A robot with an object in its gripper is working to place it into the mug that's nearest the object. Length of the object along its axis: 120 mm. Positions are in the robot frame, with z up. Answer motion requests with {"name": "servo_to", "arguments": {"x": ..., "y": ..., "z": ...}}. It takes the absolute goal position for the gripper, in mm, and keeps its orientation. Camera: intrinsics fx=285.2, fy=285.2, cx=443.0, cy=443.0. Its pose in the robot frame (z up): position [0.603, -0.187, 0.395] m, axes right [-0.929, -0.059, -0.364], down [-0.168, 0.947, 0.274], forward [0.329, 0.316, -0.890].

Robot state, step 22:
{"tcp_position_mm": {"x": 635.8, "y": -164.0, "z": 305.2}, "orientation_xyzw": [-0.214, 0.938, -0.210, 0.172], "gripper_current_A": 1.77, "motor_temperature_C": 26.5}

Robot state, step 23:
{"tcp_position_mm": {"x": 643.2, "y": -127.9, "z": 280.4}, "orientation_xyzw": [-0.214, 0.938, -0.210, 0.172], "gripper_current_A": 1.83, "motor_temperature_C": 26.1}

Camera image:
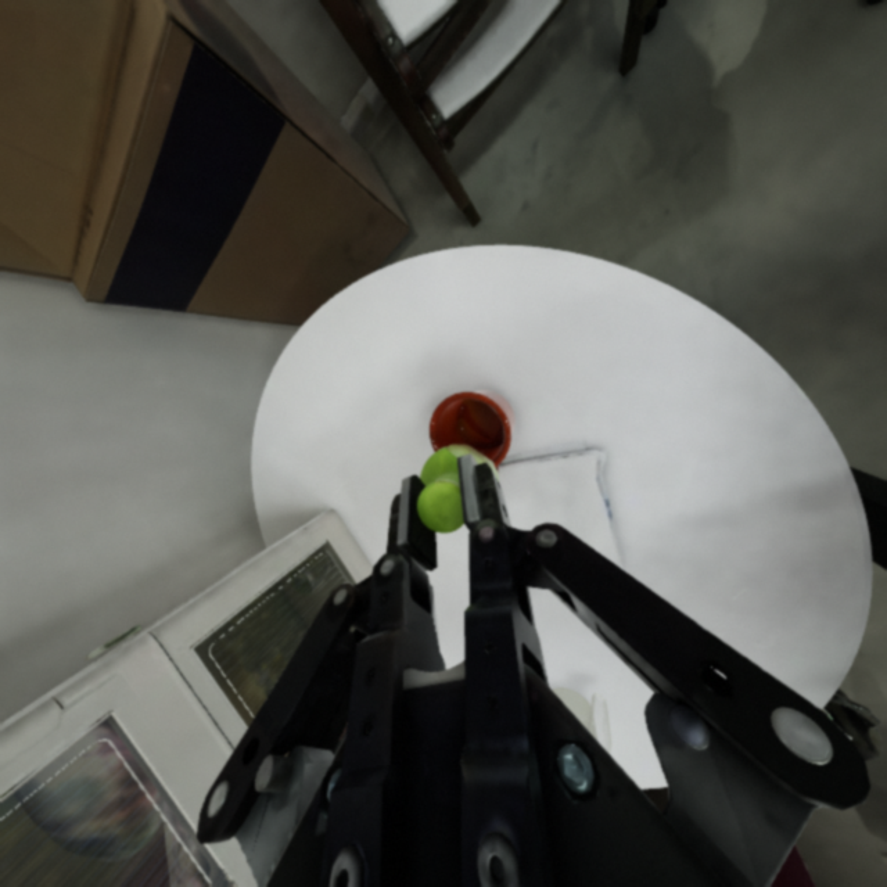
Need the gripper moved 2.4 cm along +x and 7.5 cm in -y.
{"name": "servo_to", "arguments": {"x": 667.2, "y": -202.9, "z": 280.4}}
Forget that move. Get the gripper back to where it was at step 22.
{"name": "servo_to", "arguments": {"x": 635.8, "y": -164.0, "z": 305.2}}
